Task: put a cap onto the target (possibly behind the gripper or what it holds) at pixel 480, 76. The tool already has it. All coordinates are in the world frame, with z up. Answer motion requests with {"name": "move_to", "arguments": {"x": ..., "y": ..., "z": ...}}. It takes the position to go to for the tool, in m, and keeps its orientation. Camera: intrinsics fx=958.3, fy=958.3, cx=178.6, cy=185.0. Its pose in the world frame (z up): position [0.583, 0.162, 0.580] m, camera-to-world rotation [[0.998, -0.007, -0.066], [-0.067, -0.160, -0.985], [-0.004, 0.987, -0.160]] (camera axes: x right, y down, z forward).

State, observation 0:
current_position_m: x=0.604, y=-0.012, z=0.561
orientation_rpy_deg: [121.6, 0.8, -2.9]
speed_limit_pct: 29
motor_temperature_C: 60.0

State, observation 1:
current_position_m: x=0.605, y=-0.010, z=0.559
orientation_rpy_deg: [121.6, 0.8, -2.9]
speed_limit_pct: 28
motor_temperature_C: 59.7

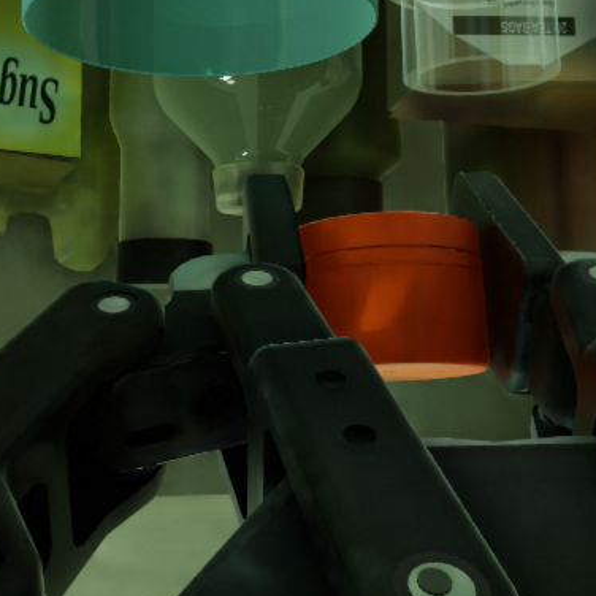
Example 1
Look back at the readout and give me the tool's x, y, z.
x=0.605, y=-0.010, z=0.559

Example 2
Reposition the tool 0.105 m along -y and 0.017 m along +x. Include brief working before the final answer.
Now at x=0.605, y=-0.010, z=0.559
Move by x=0.017, y=-0.105, z=0.000
x: 0.605 + 0.017 = 0.622
y: -0.010 - 0.105 = -0.115
z: 0.559 + 0.000 = 0.559
=> {"name": "move_to", "arguments": {"x": 0.622, "y": -0.115, "z": 0.559}}

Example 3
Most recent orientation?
[121.6, 0.8, -2.9]

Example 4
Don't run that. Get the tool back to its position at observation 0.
{"name": "move_to", "arguments": {"x": 0.604, "y": -0.012, "z": 0.561}}

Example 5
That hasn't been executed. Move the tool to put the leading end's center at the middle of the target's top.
{"name": "move_to", "arguments": {"x": 0.624, "y": -0.015, "z": 0.531}}
